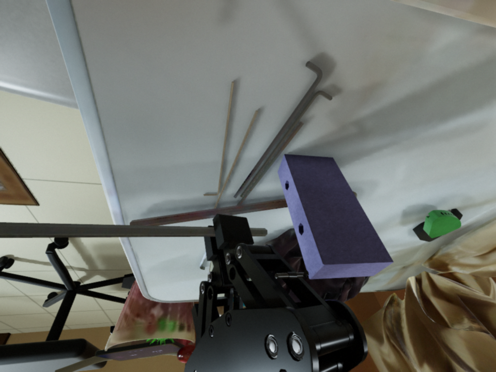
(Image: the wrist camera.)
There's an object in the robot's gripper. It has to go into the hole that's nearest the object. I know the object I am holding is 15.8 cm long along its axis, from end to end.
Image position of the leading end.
[265, 232]
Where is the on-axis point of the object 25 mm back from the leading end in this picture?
[232, 232]
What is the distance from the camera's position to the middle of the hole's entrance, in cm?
15.6 cm
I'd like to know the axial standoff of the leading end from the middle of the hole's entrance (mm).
25
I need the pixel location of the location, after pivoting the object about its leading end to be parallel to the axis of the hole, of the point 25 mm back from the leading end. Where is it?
[227, 232]
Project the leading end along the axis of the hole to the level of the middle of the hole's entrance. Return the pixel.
[301, 232]
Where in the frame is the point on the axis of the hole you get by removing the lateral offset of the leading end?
[265, 229]
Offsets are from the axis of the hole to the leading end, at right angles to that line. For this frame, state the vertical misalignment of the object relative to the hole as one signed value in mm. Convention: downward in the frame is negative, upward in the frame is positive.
-2 mm
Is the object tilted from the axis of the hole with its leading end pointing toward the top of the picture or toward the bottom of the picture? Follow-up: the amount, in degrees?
0.7° down
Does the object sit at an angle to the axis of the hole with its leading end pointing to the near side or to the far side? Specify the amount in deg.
24.4° to the far side
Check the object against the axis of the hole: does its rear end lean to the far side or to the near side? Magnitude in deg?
24.4° to the near side
